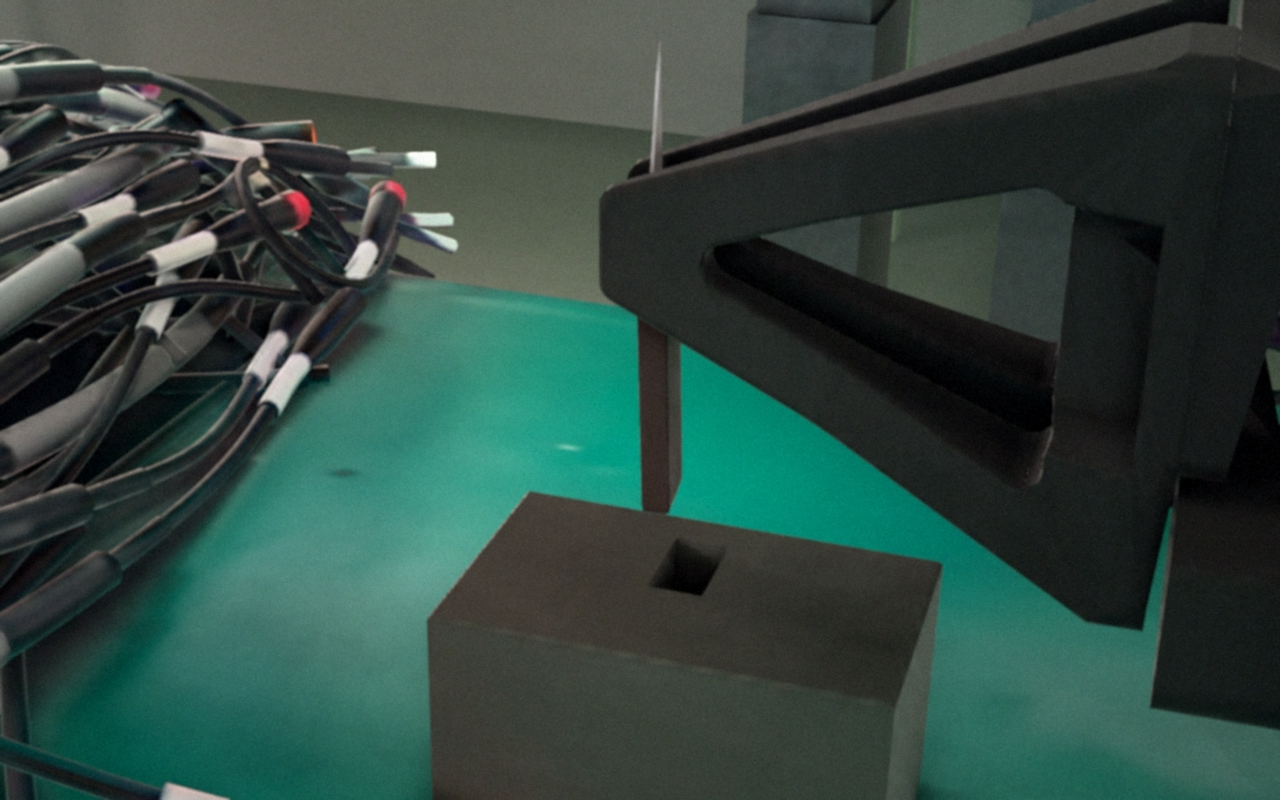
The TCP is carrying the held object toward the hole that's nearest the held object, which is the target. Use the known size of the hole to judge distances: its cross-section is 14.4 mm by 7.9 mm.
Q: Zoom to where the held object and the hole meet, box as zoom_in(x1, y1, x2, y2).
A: zoom_in(470, 280, 840, 650)
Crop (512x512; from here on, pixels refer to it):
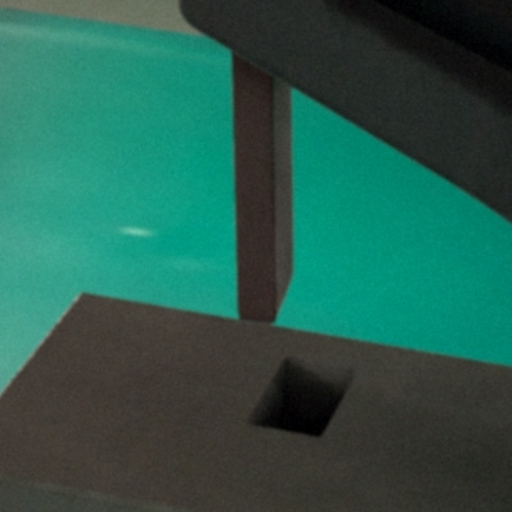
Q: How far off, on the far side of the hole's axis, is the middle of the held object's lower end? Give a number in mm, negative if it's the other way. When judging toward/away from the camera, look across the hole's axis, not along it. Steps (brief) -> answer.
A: Leading end at (266, 305), hole at (303, 395)
Gap along the axis ≈ 10.0 mm
Pushed straight in, it lands at (263, 391)
Its miss has a component of 3.1 px away from the camera
Scale that way ≈ 4.97 px/mm
Offset = 3.1 / 4.97 = 0.6 mm
Final answer: 0.6
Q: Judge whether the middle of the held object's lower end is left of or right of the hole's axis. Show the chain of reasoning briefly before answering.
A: Leading end at (266, 305), hole at (303, 395)
Gap along the axis ≈ 10.0 mm
Pushed straight in, it lands at (263, 391)
Its miss has a component of 39.7 px left
Scale that way ≈ 9.78 px/mm
Offset = 39.7 / 9.78 = 4.1 mm
Final answer: left
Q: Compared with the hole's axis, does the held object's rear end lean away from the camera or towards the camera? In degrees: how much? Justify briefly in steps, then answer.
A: If it were straight, the held object would be seen about 62° from end-on
It's seen about 62° from end-on
Its rear end leans 62 - 62 = 0°
Final answer: 0°
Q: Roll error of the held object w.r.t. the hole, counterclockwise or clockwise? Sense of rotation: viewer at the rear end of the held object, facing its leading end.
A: counterclockwise
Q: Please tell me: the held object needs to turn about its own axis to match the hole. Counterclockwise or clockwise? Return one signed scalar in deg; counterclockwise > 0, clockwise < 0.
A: -6
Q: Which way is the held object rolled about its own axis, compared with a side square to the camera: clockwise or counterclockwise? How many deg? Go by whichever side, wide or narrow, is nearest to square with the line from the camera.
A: 11° clockwise
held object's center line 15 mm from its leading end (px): (263, 170)
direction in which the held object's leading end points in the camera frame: [0.02, 0.91, 0.42]
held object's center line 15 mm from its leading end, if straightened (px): (270, 170)
